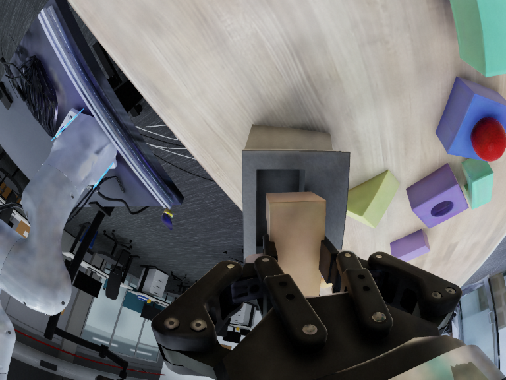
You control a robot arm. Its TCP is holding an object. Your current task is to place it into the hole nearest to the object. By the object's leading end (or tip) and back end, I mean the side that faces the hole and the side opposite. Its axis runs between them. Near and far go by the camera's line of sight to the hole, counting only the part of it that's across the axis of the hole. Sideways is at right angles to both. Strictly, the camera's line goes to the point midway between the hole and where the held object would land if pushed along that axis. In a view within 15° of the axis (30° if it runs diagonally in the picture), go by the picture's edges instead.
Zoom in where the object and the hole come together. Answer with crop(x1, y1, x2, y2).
crop(190, 120, 400, 330)
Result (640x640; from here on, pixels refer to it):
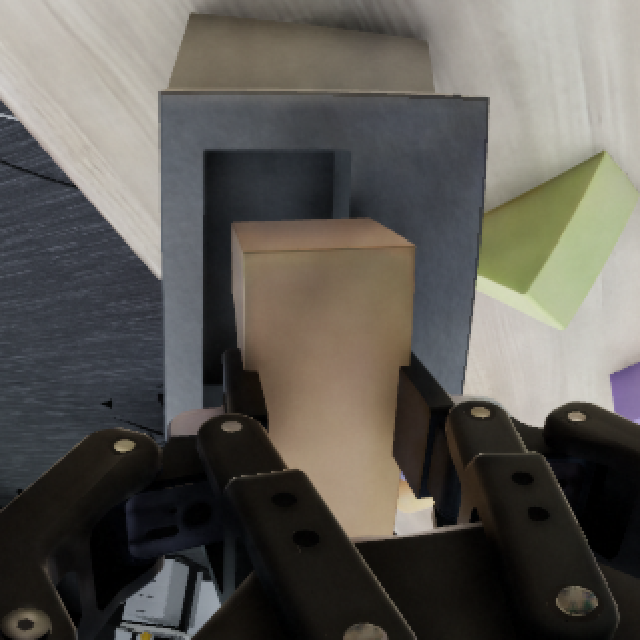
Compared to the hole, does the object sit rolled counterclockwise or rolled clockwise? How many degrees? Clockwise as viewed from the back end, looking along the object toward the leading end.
1° counterclockwise
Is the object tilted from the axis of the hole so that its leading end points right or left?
Left
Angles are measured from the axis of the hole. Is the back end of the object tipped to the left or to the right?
right
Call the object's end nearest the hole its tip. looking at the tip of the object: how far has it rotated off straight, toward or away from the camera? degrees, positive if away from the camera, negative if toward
+2°
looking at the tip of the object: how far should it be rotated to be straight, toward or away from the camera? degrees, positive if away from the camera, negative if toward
-2°
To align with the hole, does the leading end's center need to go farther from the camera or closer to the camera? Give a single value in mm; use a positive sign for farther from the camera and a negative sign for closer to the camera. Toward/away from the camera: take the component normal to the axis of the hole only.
-18
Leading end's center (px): (299, 355)
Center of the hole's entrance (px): (274, 292)
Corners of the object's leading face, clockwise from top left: (229, 221), (369, 217), (358, 469), (232, 477)
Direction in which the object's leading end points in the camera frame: [-0.01, -0.15, 0.99]
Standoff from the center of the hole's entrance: 4 mm
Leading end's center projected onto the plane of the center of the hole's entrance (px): (297, 349)
